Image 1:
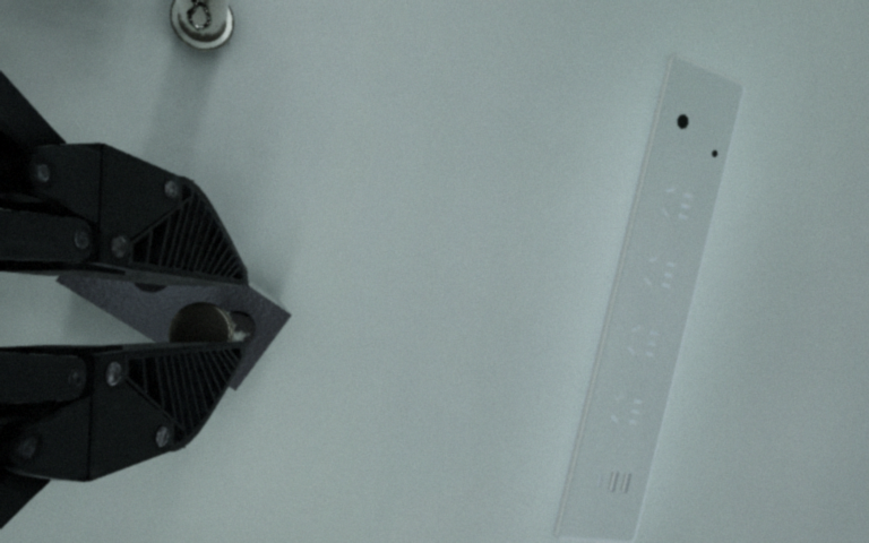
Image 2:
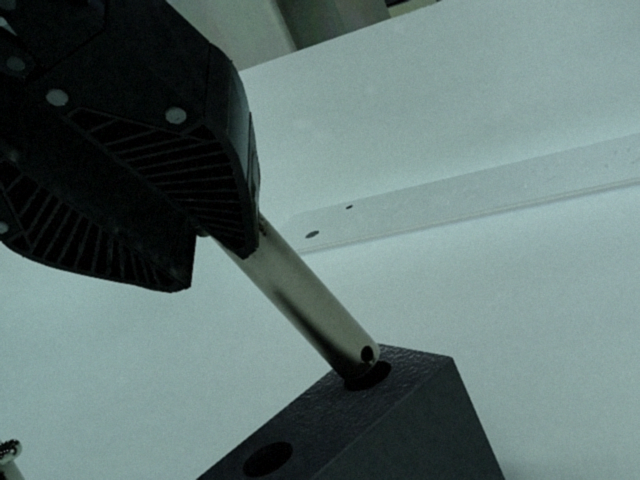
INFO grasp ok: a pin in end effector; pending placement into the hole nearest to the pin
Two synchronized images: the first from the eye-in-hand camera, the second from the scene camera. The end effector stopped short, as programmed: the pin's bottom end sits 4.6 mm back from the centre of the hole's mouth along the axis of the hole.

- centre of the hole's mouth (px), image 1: (236, 328)
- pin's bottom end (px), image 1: (237, 331)
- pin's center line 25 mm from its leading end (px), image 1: (225, 331)
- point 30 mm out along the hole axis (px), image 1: (241, 344)
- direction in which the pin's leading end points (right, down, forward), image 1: [-0.14, 0.09, 0.99]
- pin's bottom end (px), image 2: (361, 362)
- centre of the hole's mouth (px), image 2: (367, 376)
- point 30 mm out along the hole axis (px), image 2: (325, 285)
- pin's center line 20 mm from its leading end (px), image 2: (318, 315)
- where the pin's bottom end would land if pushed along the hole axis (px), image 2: (367, 376)
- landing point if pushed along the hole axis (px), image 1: (236, 328)

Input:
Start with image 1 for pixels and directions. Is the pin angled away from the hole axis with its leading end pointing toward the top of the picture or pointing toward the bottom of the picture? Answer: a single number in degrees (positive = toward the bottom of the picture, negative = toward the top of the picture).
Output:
11

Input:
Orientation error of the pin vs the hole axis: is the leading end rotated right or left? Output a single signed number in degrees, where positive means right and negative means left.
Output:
12

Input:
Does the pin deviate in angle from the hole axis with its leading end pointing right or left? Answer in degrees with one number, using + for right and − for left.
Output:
12
